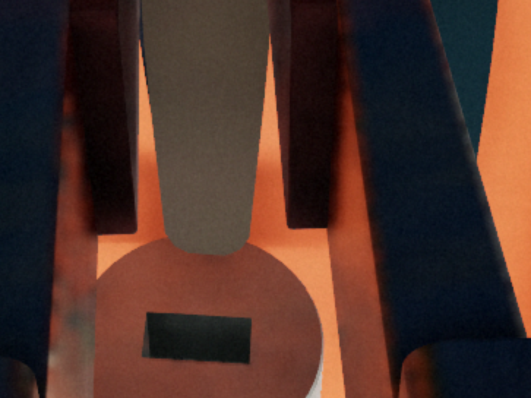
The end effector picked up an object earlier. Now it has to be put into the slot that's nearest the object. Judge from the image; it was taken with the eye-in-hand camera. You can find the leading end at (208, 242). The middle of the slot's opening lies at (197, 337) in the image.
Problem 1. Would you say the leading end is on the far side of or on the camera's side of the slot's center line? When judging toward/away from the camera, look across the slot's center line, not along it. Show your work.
Leading end at (208, 242), slot at (197, 337)
Gap along the axis ≈ 18.1 mm
Pushed straight in, it lands at (210, 326)
Its miss has a component of 10.8 px away from the camera
Scale that way ≈ 7.1 px/mm
Offset = 10.8 / 7.1 = 1.5 mm
Final answer: far side

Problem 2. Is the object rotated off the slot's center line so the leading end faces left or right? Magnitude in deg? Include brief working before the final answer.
Leading end at (208, 242)
30 mm back along its center line: (202, 78)
If it were straight, that would be at (204, 72)
The difference has a component of 2.1 px left
At about 9.79 px/mm, that's 2.1 / 9.79 = 0.2 mm
Its back end leans asin(0.2 / 30) = 0° that way
Final answer: 0°

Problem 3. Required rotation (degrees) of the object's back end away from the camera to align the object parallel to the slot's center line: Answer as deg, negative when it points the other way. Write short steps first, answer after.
If it were straight, the object would be seen about 35° from end-on
It's seen about 33° from end-on
Its back end leans 35 - 33 = 2° towards the camera, so its leading end points away from the camera
Final answer: 2

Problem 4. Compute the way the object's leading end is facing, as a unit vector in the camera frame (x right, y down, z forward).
[0.03, 0.71, 0.71]
